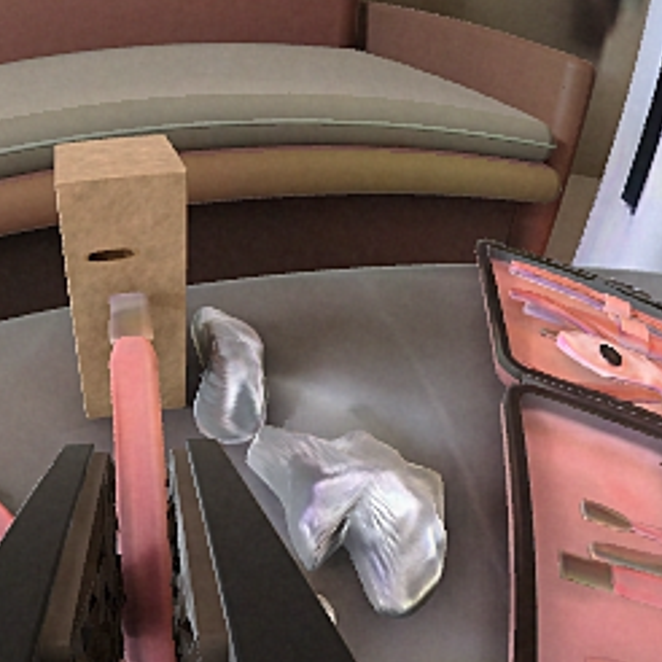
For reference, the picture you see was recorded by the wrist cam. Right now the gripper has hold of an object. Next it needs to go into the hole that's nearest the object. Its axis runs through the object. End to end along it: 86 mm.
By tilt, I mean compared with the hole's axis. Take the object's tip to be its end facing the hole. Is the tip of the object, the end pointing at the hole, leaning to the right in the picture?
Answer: Yes

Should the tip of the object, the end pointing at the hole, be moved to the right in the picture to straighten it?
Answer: No

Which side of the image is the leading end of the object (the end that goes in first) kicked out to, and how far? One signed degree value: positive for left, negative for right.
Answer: -5.6°

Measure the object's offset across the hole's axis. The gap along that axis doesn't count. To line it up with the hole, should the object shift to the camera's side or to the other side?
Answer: the camera's side

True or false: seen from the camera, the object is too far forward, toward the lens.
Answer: False

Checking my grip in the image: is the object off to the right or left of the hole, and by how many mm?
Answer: Right, 2 mm

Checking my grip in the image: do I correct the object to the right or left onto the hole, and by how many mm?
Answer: Left, 2 mm

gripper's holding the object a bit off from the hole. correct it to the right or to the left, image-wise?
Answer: to the left

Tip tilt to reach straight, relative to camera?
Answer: 8.3° away from the camera.
